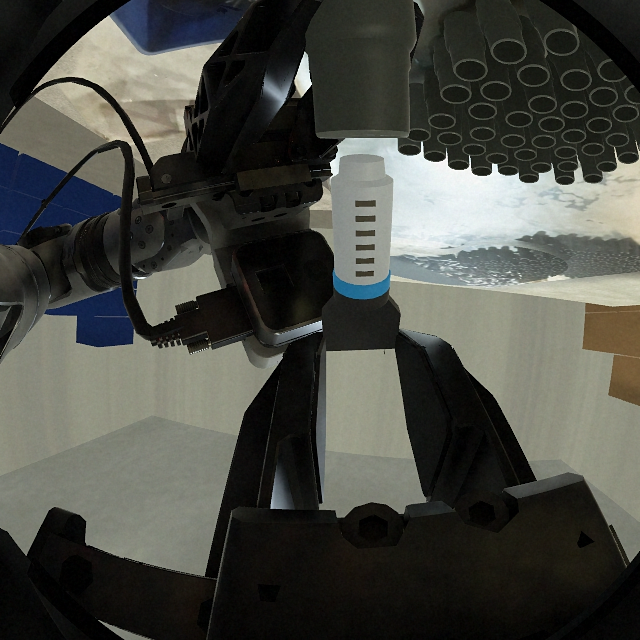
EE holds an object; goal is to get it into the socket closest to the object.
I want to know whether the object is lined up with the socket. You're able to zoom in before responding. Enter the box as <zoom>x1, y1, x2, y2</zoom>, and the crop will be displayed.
<zoom>190, 20, 510, 340</zoom>
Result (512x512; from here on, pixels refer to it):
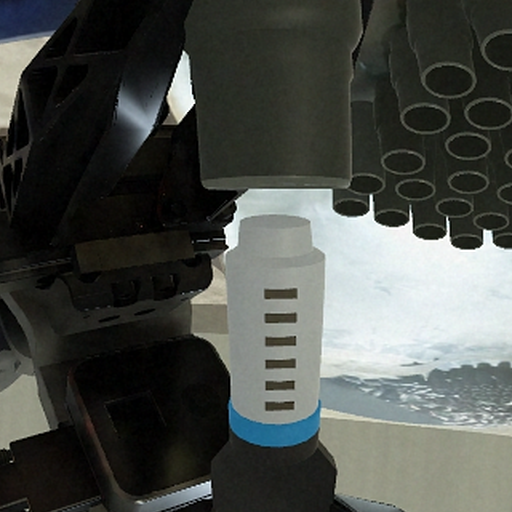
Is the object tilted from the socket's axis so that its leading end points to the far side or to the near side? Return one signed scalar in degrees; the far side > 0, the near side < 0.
-10
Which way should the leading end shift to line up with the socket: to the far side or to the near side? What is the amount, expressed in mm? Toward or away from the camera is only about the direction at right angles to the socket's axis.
Hard to tell from this view: probably between 13.0 mm to the near side and 17.0 mm to the far side. A closer look or another angle would help.
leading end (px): (275, 221)
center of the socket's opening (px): (276, 186)
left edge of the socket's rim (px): (210, 188)
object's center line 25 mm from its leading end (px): (275, 373)
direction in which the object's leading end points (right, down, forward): [-0.06, -0.77, -0.64]
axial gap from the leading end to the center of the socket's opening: 5.1 mm
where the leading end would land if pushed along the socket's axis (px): (273, 186)
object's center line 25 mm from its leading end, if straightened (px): (278, 384)
